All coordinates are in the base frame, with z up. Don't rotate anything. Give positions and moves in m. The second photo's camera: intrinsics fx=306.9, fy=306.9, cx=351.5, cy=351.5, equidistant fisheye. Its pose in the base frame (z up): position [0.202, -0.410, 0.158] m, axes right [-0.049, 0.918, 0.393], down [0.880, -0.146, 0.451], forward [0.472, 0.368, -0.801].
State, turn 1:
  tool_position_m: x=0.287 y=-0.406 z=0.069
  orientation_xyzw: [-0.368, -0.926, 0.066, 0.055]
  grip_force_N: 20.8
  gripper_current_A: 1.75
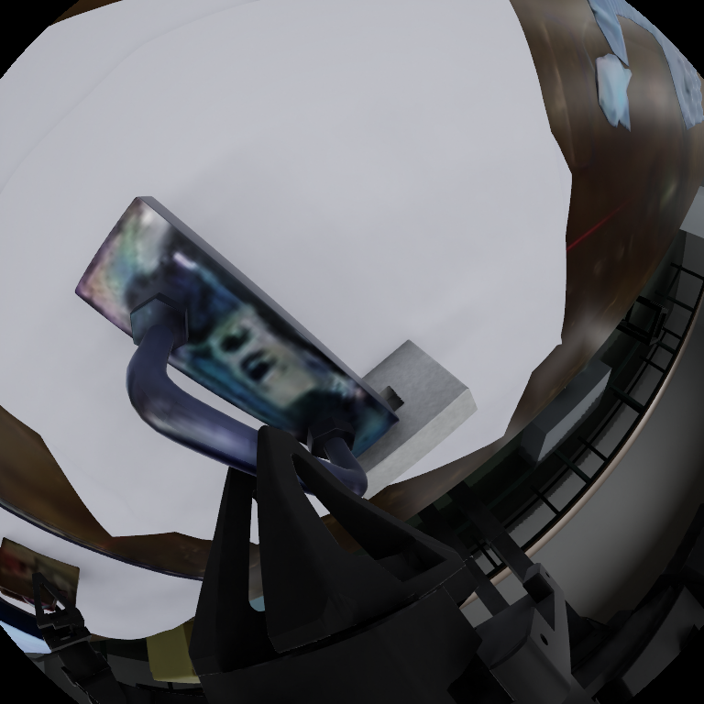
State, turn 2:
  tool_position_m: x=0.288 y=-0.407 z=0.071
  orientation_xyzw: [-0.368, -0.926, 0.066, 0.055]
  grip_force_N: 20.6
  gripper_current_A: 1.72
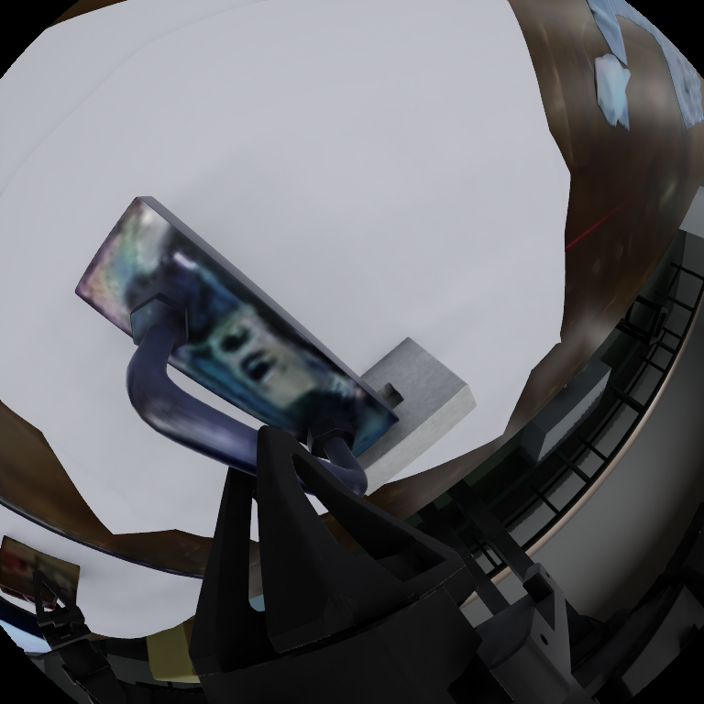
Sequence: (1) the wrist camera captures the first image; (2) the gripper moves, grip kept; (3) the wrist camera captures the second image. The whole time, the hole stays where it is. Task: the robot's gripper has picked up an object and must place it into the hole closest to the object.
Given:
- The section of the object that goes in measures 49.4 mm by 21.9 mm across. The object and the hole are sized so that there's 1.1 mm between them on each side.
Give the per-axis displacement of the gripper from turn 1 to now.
x=0.001 y=-0.001 z=0.002
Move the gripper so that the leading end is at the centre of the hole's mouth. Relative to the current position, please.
x=-0.002 y=0.011 z=-0.020
